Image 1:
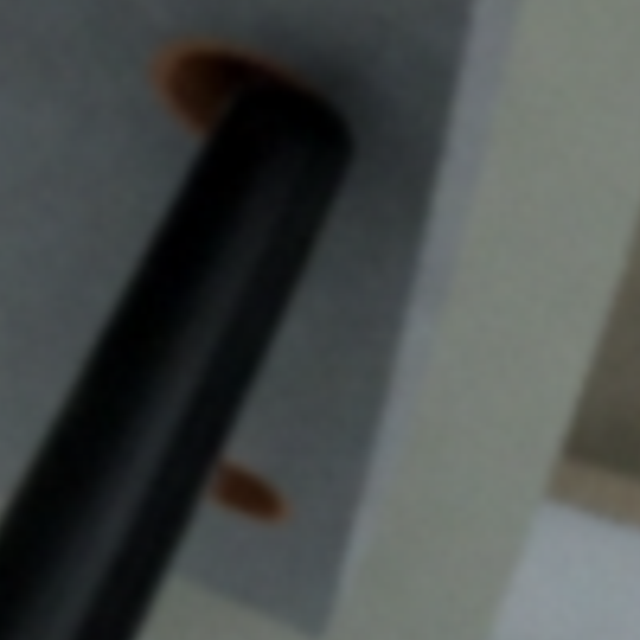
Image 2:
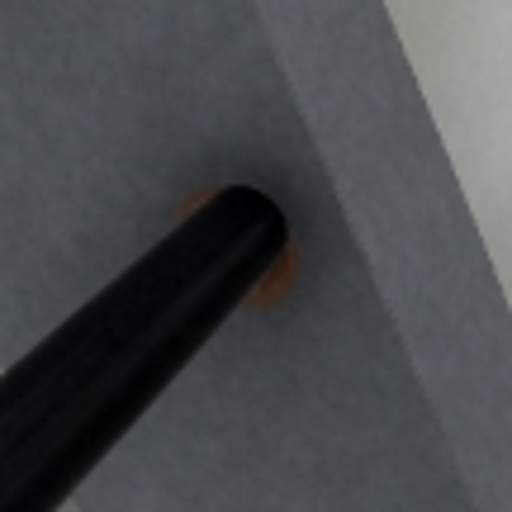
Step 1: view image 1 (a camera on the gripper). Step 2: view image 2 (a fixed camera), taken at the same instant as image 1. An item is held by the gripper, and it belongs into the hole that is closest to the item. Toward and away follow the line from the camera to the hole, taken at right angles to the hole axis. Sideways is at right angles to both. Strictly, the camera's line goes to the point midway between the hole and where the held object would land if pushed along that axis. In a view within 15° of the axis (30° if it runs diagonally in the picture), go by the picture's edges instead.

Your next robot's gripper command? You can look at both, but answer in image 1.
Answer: Shift the item 3.3 mm left and 3.5 mm away from the camera. Then slide it straight in.
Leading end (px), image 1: (296, 116)
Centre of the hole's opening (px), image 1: (246, 108)
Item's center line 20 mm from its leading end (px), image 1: (180, 354)
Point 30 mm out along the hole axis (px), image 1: (71, 467)
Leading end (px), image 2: (251, 221)
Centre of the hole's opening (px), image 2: (236, 247)
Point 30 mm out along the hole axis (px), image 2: (77, 406)
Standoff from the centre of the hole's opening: 1.0 mm
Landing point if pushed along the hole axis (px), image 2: (256, 216)
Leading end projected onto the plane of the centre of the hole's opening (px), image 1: (301, 105)
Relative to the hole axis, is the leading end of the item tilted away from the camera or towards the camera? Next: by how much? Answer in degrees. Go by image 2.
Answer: Towards, 1°
